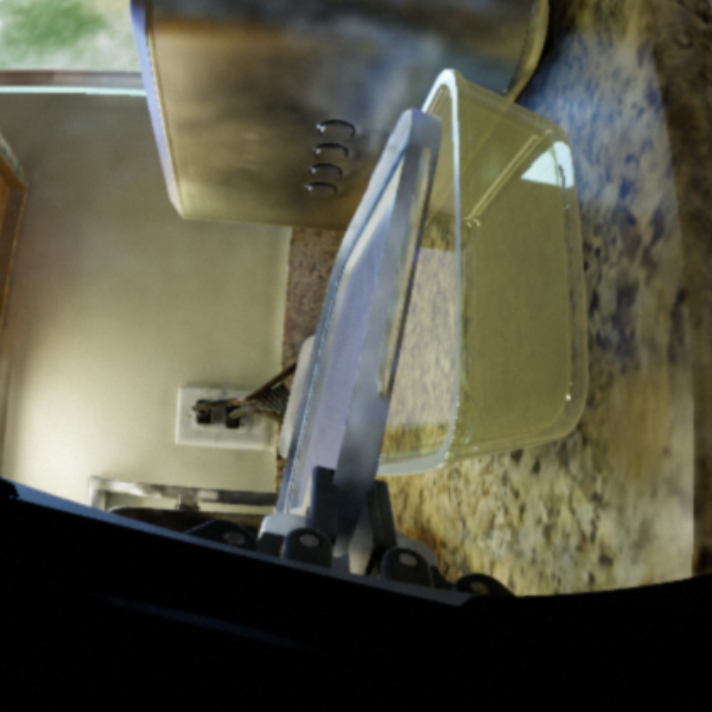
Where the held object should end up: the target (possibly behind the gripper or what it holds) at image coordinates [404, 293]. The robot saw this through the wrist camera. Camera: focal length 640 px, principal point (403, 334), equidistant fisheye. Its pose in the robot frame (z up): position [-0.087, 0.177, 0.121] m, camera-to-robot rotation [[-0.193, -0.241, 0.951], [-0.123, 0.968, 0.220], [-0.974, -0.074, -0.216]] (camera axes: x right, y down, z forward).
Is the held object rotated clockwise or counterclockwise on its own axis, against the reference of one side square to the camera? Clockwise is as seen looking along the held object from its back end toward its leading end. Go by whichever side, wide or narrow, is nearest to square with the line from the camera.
Counterclockwise

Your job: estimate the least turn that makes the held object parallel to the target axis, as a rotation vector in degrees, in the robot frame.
[-11, -3, 0]

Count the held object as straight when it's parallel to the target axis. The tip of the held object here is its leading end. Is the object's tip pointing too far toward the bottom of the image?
Yes

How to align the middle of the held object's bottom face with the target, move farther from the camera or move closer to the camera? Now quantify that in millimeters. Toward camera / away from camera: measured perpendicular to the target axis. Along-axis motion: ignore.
Unclear from this view: probably between 2.0 mm farther and 17.0 mm farther. A closer look or another angle would help.

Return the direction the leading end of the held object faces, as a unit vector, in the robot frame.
[-0.05, 0.18, -0.98]

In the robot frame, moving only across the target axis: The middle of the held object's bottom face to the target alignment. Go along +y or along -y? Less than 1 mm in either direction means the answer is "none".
-y

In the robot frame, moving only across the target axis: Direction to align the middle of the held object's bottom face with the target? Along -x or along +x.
+x
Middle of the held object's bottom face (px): (354, 356)
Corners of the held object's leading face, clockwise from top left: (452, 85), (359, 563), (290, 544), (353, 261)
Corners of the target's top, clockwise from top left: (455, 38), (460, 468), (368, 478), (376, 206)
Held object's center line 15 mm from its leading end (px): (322, 347)
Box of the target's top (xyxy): [368, 38, 460, 478]
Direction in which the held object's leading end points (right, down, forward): [0.94, 0.26, 0.21]
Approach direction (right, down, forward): [0.97, 0.07, 0.22]
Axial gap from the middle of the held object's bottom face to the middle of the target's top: 22.1 mm
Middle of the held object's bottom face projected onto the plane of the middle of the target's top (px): (403, 359)
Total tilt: 11°
